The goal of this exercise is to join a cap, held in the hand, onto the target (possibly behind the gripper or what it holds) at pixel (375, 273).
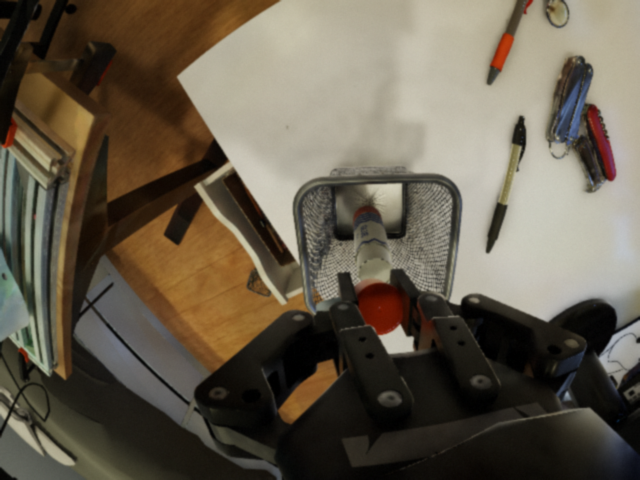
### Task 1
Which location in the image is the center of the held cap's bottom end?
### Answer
(371, 301)
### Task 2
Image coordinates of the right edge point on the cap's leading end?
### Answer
(394, 298)
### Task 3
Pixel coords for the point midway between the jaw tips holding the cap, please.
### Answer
(370, 287)
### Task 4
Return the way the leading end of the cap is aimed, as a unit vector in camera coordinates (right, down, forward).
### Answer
[-0.01, 0.04, 1.00]
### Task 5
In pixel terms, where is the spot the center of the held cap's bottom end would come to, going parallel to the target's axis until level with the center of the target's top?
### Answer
(368, 274)
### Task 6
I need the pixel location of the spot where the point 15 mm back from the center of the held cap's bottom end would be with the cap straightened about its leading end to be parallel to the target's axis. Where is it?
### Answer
(372, 318)
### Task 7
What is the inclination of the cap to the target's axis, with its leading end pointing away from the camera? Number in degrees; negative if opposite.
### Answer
27
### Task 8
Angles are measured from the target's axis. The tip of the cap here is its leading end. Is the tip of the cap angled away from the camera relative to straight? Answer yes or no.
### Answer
yes
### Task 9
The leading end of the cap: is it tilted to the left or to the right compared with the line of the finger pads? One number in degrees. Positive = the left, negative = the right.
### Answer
0
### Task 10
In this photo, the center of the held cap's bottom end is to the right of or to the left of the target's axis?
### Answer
Left
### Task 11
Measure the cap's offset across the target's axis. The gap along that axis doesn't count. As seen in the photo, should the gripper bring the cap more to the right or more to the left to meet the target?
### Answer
It should bring it more to the right.
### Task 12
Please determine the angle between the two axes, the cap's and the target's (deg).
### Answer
28
